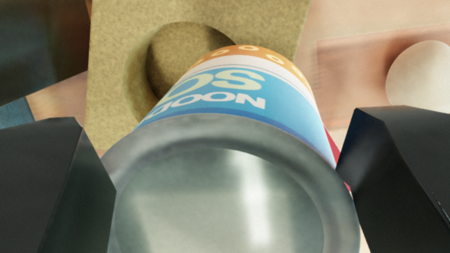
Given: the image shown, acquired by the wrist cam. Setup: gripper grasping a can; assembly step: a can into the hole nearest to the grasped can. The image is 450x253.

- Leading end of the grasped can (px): (244, 115)
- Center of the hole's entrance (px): (188, 89)
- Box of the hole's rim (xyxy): [123, 21, 254, 148]
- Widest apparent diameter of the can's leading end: 141 px
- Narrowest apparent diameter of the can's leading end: 130 px
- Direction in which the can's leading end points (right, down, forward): [0.08, -0.40, 0.91]
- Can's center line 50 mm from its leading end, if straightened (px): (242, 172)
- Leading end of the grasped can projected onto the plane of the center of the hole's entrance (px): (244, 101)

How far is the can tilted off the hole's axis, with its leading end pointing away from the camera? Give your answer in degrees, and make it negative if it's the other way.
-2

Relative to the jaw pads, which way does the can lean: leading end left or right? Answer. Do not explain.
Right

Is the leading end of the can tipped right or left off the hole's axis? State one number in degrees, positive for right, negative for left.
3

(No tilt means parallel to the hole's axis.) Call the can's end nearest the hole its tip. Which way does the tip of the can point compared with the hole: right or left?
Right
